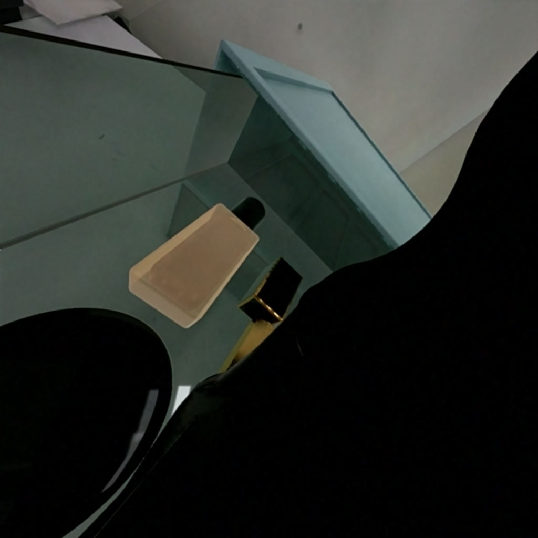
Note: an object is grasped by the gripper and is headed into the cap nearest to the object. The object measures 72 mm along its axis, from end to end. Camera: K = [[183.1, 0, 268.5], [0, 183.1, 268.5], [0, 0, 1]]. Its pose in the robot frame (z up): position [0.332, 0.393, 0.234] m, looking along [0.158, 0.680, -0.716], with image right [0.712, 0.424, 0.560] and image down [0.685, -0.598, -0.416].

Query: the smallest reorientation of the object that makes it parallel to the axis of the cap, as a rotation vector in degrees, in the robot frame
[1, 0, 1]
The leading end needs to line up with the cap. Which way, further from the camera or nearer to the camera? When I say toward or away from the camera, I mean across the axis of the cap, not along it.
nearer
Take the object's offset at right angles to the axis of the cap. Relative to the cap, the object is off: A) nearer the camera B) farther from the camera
B
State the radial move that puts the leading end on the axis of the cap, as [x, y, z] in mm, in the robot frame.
[-7.8, 0.0, 0.4]
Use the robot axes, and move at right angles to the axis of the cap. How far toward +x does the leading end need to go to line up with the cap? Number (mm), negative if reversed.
-8
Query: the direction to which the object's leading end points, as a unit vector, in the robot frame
[0.02, 1.00, -0.02]
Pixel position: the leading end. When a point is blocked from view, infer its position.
[264, 328]
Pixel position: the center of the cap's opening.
[258, 313]
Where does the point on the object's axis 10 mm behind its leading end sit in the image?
[255, 343]
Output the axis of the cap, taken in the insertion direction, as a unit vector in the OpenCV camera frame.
[0.42, -0.60, 0.68]
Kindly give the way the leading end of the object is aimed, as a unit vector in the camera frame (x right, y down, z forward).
[0.43, -0.57, 0.70]
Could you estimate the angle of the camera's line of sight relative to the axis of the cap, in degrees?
60°
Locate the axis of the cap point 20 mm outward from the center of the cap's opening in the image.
[239, 344]
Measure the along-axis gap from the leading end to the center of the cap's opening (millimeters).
4 mm
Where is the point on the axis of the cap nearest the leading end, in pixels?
[254, 319]
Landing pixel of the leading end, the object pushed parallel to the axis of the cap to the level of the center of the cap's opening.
[267, 322]
